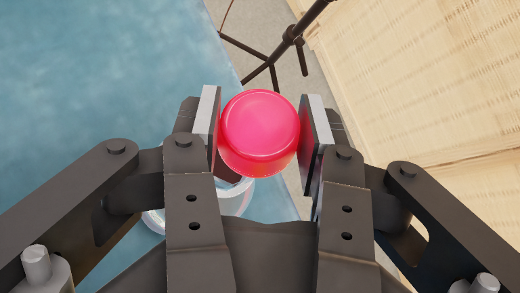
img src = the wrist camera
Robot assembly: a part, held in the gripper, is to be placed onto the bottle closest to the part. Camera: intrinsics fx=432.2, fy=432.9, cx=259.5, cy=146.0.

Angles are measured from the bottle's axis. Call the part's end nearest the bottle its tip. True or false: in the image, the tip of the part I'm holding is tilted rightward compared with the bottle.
True

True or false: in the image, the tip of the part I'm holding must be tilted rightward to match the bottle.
False

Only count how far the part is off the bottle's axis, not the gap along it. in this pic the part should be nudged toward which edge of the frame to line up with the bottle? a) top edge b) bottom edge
b

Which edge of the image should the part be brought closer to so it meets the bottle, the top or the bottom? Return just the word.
bottom

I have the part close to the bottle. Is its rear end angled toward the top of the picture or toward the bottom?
Top

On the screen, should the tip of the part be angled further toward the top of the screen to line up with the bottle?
Yes

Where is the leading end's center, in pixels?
[256, 140]

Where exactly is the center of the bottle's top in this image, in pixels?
[232, 155]

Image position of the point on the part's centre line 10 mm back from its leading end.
[259, 130]

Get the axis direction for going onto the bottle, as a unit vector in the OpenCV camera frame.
[-0.30, 0.20, 0.93]

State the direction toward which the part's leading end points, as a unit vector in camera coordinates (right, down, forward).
[-0.09, 0.37, 0.92]

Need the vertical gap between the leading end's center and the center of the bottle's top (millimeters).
10.3 mm

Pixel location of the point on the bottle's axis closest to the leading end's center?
[239, 151]

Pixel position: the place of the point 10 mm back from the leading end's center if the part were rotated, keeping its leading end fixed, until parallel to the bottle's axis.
[264, 135]

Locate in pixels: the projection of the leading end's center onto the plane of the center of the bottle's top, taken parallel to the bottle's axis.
[249, 145]
